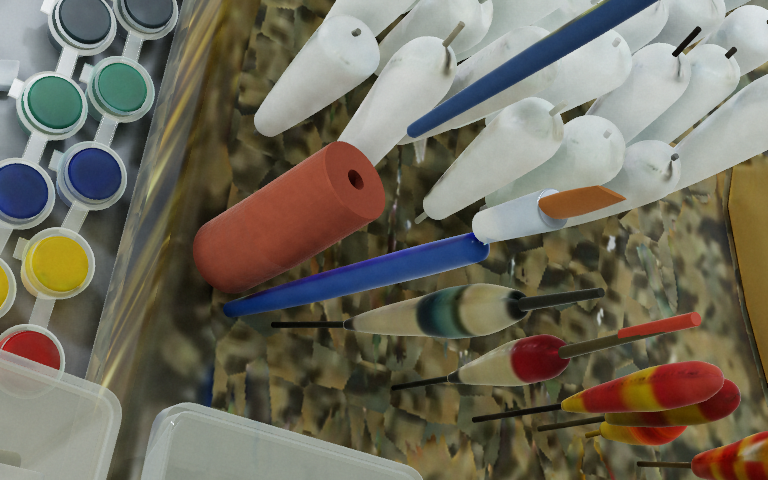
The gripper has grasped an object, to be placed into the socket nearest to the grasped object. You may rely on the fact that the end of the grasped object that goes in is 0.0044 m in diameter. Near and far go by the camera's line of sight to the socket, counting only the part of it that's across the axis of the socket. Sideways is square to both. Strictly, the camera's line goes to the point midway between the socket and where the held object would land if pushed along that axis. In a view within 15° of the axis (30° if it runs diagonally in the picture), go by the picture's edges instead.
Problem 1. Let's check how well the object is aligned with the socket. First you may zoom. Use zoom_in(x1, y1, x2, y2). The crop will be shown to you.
zoom_in(300, 0, 510, 210)
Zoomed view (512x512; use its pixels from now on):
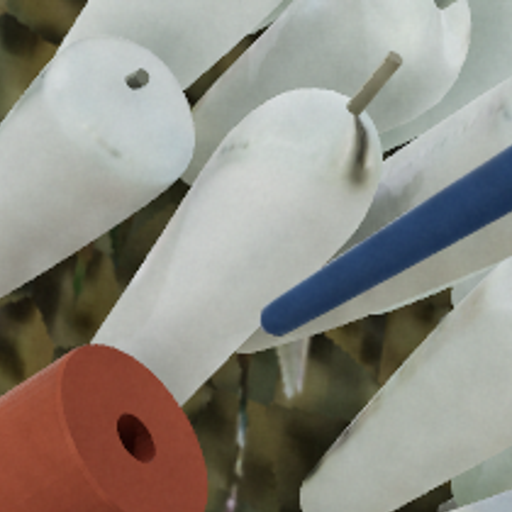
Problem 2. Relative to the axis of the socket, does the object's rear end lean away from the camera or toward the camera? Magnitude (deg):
5° toward
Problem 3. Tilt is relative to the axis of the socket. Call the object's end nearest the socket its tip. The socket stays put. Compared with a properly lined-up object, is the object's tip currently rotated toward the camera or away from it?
The tip is rotated 5° away from the camera.
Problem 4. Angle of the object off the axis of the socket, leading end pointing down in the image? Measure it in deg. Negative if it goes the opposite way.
-1
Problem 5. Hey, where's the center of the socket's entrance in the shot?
(136, 438)
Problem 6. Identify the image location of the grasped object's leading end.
(264, 326)
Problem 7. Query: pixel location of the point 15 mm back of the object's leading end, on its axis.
(381, 255)
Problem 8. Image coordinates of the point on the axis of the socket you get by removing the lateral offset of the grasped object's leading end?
(279, 348)
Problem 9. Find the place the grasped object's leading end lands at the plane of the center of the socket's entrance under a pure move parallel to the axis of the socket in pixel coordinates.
(121, 416)
